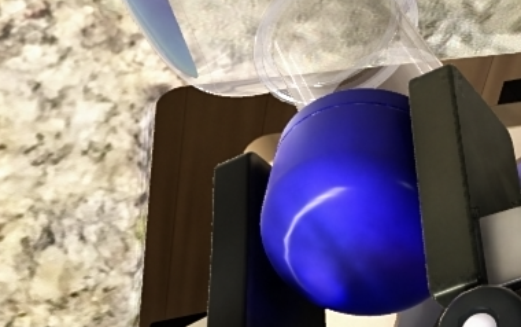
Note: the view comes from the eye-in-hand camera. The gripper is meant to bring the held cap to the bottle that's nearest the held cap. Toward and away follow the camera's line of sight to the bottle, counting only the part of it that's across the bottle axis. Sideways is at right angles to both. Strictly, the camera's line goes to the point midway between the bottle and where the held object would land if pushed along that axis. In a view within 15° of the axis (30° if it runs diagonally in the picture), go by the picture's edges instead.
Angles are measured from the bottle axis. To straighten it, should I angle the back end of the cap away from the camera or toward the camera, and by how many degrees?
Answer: Away from the camera, 19 degrees

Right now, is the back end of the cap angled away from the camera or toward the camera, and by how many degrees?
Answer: Toward the camera, 19 degrees

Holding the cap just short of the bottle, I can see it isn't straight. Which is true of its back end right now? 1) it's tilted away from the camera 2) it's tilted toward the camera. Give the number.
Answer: 2

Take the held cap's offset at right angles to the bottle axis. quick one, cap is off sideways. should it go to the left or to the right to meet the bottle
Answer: to the right

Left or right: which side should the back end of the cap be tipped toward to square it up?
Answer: Right

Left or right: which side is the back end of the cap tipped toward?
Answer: Left
